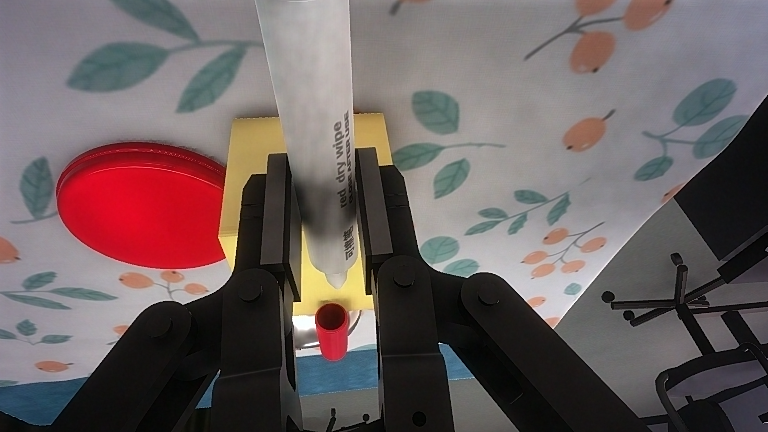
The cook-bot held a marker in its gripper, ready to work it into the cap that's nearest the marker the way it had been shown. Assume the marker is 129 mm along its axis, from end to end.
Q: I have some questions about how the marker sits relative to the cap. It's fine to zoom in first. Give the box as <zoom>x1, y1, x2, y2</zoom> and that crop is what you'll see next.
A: <zoom>270, 220, 410, 360</zoom>
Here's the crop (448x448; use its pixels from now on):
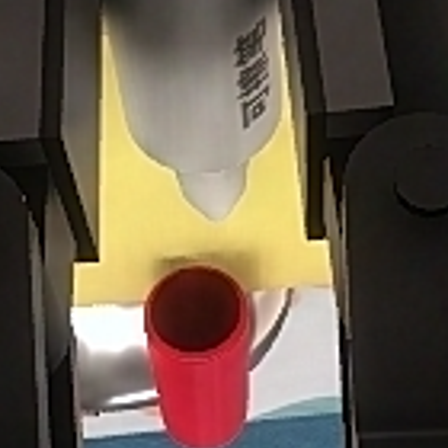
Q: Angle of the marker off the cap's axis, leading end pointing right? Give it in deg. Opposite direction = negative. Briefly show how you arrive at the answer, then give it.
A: Leading end at (217, 212)
30 mm back along its center line: (201, 86)
If it were straight, that would be at (208, 74)
The difference has a component of 7.9 px left
At about 9.23 px/mm, that's 7.9 / 9.23 = 0.9 mm
Its back end leans asin(0.9 / 30) = 2° that way, so its leading end points right
Final answer: 2
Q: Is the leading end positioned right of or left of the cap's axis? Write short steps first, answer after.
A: Leading end at (217, 212), cap at (195, 310)
Gap along the axis ≈ 34.2 mm
Pushed straight in, it lands at (224, 330)
Its miss has a component of 27.1 px right
Scale that way ≈ 6.91 px/mm
Offset = 27.1 / 6.91 = 3.9 mm
Final answer: Right
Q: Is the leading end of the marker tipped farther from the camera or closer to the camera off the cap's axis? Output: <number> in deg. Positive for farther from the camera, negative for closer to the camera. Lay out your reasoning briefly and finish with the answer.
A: If it were straight, the marker would be seen about 30° from end-on
It's seen about 27° from end-on
Its back end leans 30 - 27 = 3° closer to the camera, so its leading end points farther from the camera
Final answer: 3
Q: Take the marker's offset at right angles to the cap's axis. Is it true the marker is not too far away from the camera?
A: Yes
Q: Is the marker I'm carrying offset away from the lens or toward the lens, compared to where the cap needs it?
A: It's offset toward the lens.
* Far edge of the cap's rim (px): (192, 269)
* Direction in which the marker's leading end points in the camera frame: [-0.03, 0.59, 0.81]
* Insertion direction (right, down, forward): [-0.05, 0.63, 0.78]
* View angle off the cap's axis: 26 degrees
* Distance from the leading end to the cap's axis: 5.4 mm
